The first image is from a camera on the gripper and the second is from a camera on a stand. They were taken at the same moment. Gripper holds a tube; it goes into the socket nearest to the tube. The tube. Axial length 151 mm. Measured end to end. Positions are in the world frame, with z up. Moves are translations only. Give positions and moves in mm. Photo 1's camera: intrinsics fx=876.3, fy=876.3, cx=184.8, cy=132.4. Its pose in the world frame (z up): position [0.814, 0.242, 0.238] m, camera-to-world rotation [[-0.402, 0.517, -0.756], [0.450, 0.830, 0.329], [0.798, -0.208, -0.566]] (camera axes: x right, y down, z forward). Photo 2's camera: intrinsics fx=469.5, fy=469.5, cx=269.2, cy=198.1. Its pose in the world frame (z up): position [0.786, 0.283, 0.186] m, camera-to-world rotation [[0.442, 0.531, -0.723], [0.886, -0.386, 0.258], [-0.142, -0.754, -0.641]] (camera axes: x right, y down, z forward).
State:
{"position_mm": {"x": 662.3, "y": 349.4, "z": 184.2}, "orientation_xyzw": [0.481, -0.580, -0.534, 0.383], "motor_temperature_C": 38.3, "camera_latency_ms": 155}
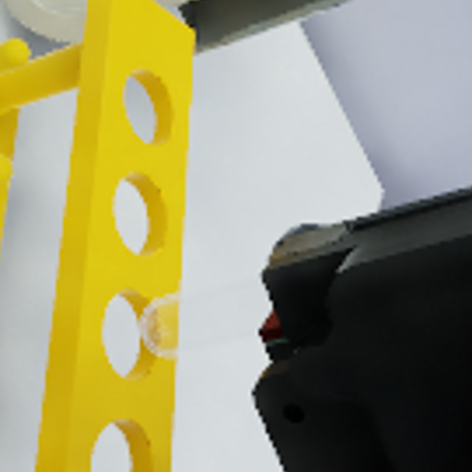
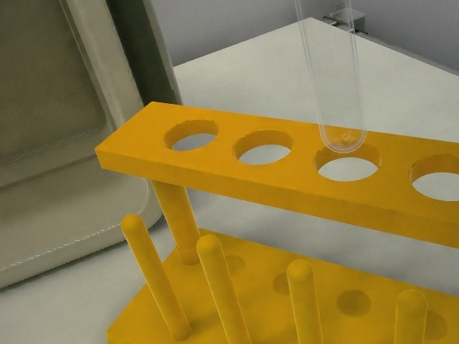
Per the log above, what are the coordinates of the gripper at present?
{"x": 662.3, "y": 349.4, "z": 184.2}
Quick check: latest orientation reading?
[0.481, -0.580, -0.534, 0.383]
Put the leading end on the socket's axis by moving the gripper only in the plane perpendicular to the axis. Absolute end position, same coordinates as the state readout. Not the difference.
{"x": 662.5, "y": 349.3, "z": 184.2}
